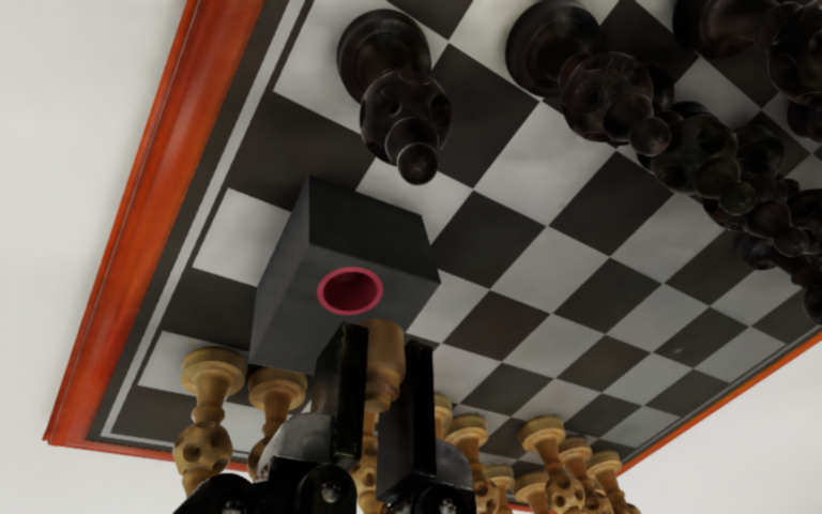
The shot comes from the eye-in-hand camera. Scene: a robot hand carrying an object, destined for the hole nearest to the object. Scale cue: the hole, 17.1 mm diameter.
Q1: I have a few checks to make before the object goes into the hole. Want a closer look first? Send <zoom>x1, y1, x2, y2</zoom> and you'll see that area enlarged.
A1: <zoom>260, 240, 470, 450</zoom>
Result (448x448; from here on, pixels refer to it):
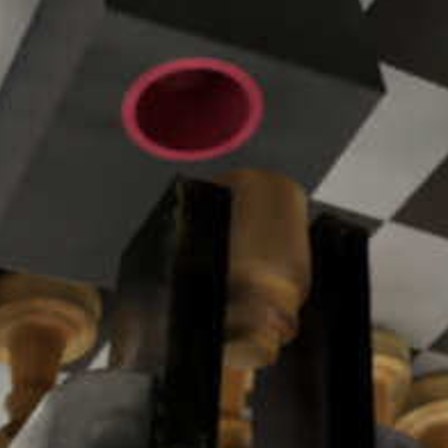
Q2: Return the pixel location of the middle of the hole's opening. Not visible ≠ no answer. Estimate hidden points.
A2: [193, 111]
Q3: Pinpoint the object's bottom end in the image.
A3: [253, 196]
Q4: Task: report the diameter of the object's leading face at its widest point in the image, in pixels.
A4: 106 px
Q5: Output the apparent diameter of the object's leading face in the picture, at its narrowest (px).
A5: 60 px
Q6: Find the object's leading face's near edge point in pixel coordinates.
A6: [249, 165]
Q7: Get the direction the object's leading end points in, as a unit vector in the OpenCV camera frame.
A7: [-0.01, -0.73, 0.68]
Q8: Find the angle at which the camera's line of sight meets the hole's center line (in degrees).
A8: 44°
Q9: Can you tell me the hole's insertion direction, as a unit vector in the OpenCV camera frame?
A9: [-0.15, -0.64, 0.76]
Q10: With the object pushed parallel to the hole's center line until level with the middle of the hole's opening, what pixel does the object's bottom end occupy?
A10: [241, 108]
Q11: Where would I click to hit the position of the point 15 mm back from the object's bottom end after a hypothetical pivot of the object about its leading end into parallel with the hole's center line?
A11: [266, 285]
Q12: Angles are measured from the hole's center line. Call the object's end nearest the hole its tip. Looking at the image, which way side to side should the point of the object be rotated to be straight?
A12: Left
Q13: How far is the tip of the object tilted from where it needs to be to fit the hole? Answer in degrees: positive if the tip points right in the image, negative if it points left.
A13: +9°
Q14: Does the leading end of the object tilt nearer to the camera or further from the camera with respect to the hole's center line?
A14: Nearer
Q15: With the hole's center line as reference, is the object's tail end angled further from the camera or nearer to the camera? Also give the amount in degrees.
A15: Further, 7°
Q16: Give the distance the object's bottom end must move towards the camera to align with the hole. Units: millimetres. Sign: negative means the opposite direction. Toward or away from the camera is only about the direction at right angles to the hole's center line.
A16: 1
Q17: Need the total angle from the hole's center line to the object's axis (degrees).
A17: 11°
